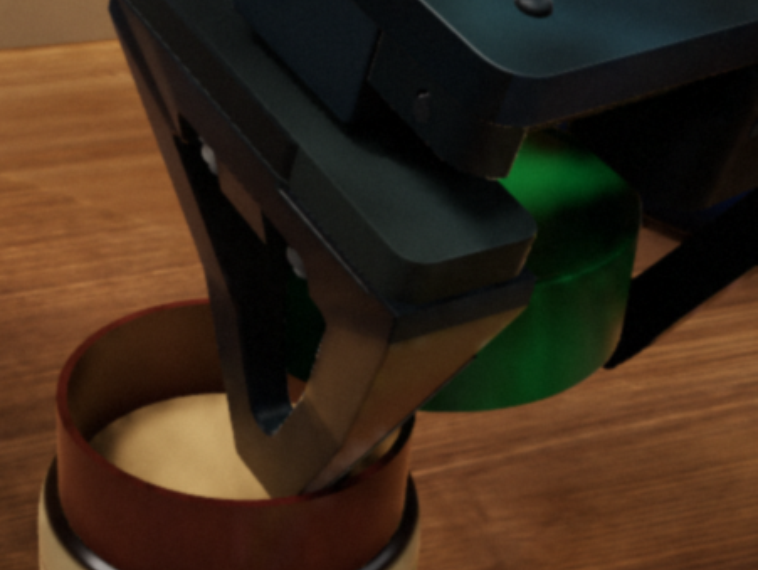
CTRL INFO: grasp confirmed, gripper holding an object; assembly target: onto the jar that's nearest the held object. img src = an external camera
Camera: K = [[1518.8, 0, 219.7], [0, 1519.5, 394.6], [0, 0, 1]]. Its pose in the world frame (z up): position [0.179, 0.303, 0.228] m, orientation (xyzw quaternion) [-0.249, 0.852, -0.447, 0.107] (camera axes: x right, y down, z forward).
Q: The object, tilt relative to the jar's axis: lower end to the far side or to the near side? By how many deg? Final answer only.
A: 0.3 degrees to the far side
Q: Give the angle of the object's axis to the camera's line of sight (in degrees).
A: 58.8
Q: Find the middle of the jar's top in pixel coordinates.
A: x=235, y=391
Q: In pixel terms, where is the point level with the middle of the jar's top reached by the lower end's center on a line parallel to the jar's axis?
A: x=411, y=359
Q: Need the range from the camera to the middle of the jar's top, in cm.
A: 24.9 cm
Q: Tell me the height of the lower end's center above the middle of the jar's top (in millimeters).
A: 13
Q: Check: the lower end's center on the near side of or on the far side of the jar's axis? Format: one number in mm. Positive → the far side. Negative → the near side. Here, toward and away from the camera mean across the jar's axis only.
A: 15
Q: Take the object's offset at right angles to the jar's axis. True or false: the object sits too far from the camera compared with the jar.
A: True
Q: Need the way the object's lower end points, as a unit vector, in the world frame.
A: [-0.01, -0.01, -1.00]
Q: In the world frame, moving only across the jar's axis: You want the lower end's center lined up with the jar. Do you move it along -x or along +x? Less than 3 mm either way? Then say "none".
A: +x
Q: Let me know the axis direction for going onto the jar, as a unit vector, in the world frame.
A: [0.00, 0.00, -1.00]
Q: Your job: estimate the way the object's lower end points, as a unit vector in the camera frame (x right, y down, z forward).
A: [-0.03, 0.81, 0.58]
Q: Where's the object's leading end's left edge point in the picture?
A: x=223, y=280
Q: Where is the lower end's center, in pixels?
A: x=419, y=296
